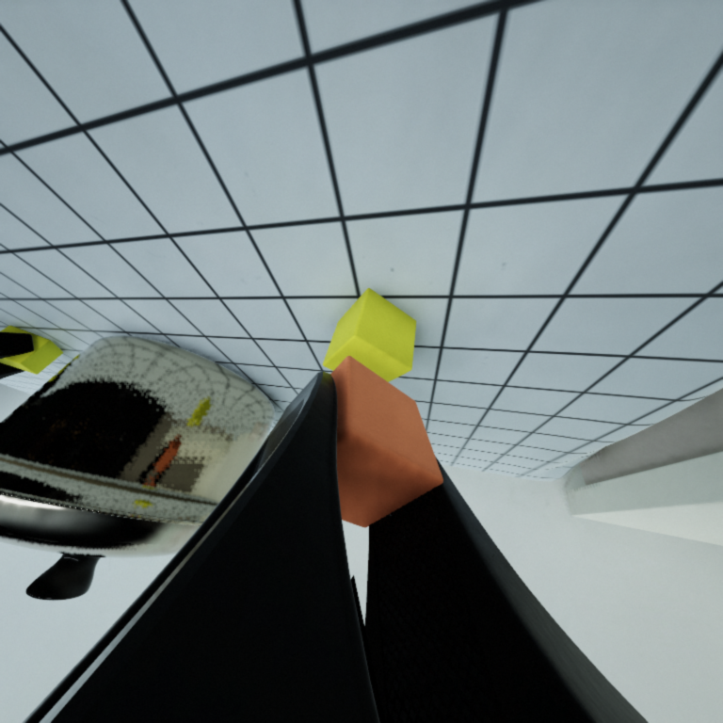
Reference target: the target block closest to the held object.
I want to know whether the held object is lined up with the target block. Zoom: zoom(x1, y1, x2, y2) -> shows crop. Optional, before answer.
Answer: zoom(230, 210, 530, 510)
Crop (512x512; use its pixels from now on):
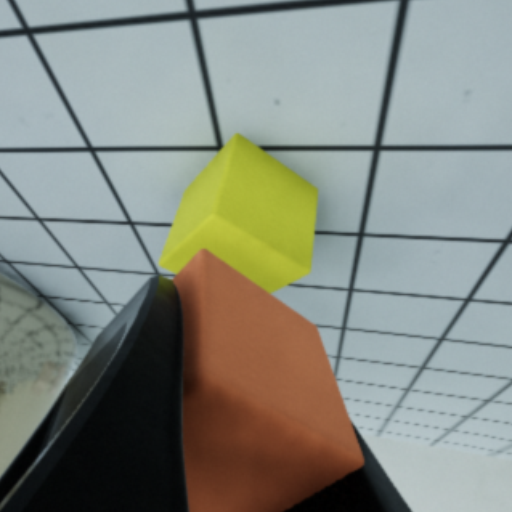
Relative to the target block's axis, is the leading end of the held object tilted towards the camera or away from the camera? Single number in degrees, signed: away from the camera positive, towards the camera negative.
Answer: +25
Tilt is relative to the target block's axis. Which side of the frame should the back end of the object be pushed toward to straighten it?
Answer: Left
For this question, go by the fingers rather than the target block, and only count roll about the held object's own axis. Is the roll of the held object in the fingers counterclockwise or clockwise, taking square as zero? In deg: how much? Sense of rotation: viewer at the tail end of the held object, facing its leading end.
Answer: 0°
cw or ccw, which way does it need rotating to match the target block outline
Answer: ccw
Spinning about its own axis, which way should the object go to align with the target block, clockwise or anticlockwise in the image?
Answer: It should go anticlockwise.
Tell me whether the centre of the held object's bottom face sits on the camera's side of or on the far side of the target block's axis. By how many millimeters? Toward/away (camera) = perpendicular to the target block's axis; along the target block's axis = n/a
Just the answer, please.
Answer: Camera's side, 13.1 mm
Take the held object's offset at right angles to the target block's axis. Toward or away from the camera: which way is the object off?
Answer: Toward the camera
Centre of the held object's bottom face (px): (215, 333)
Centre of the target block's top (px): (229, 270)
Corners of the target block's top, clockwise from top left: (155, 266), (211, 214), (313, 274), (242, 309)
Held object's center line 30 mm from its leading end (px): (219, 458)
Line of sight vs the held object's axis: 43°
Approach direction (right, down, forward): [0.20, -0.81, 0.56]
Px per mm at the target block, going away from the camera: 1.8
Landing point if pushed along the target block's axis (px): (235, 244)
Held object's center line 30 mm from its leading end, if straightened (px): (181, 478)
